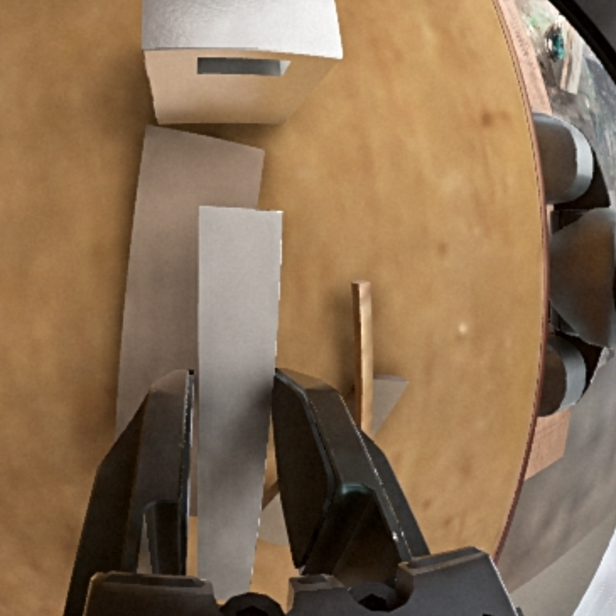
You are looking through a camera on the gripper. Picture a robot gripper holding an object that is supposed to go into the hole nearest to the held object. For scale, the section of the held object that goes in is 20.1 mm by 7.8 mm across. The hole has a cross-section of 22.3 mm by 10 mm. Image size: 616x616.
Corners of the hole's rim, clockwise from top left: (197, 57), (291, 60), (281, 76), (196, 74)
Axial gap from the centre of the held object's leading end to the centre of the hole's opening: 36 mm
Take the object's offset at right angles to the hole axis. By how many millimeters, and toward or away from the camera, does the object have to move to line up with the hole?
4 mm toward the camera.
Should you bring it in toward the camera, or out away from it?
In toward the camera
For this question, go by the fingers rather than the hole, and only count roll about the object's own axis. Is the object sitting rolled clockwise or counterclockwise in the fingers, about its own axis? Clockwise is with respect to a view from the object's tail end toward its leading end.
Counterclockwise
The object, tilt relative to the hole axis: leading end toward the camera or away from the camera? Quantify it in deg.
1° toward
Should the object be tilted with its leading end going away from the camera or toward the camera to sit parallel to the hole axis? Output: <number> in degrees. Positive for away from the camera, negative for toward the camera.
1
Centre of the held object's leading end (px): (241, 208)
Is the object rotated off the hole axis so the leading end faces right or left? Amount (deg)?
3° right
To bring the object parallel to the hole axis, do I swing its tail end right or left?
Right
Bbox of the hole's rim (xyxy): [196, 57, 291, 76]
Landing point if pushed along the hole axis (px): (235, 73)
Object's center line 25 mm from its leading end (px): (237, 307)
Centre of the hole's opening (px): (242, 66)
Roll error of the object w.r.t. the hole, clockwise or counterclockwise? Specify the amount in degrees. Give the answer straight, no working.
11° counterclockwise
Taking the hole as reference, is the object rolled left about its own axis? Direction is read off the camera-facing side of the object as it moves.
Yes
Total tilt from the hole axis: 3°
